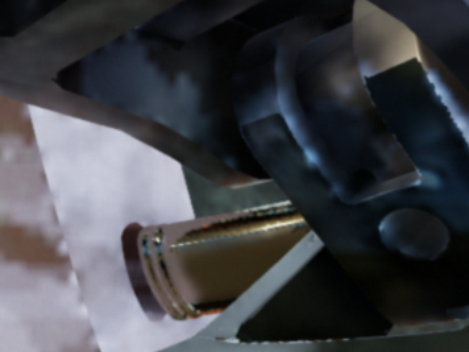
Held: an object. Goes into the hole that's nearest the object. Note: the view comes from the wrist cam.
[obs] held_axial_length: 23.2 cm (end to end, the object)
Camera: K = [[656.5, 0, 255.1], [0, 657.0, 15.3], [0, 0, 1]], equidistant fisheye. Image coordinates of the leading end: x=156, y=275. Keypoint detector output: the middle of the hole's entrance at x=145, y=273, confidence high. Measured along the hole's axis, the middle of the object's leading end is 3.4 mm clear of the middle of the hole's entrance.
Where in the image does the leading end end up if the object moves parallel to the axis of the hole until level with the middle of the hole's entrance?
x=144, y=274

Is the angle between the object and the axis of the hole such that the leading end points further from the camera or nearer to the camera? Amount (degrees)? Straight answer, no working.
further, 3.1°

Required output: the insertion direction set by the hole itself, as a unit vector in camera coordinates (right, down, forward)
[-0.82, 0.23, 0.53]

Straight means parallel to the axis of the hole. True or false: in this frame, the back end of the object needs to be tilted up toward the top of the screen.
False

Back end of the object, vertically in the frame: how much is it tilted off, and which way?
7.3°, up

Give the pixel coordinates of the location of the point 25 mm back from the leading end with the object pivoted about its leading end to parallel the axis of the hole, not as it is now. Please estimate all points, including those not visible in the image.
x=256, y=276

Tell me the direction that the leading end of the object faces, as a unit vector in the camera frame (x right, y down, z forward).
[-0.78, 0.36, 0.52]

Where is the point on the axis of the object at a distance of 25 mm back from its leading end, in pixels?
x=250, y=259
